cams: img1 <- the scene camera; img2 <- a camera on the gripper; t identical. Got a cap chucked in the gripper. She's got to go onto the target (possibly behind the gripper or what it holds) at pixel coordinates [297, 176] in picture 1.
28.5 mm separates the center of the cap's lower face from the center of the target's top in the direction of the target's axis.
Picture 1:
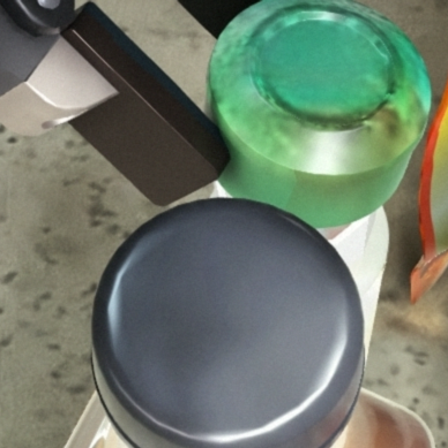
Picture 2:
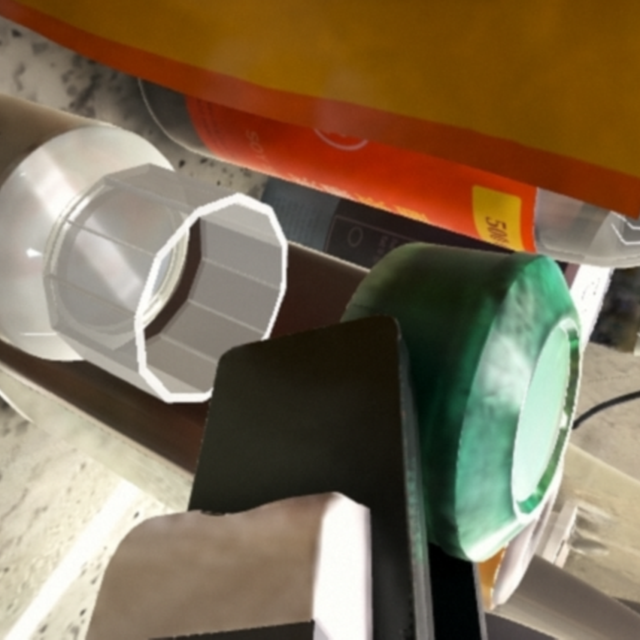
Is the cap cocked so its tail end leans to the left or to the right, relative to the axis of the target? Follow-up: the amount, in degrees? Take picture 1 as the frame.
right, 7 degrees
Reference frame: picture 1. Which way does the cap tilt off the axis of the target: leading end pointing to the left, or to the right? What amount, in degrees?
left, 7 degrees
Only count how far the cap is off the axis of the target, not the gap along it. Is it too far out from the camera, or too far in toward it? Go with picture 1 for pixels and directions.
Too far in toward the camera, 6.4 mm.
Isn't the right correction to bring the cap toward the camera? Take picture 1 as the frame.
No
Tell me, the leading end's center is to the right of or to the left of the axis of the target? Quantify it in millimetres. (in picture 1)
right, 0.8 mm
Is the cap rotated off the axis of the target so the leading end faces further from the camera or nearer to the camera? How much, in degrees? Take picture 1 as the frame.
nearer, 8 degrees
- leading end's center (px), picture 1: x=303, y=140
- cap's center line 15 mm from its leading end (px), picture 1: x=317, y=94
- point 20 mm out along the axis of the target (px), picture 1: x=300, y=131
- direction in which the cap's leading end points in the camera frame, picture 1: [-0.16, 0.50, 0.85]
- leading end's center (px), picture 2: x=394, y=377
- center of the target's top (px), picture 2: x=220, y=302
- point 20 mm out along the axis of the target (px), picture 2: x=328, y=348
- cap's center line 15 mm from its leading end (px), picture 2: x=492, y=401
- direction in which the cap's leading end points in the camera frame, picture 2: [-0.85, -0.17, 0.49]
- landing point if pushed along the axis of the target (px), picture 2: x=242, y=312
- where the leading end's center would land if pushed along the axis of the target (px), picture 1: x=298, y=205
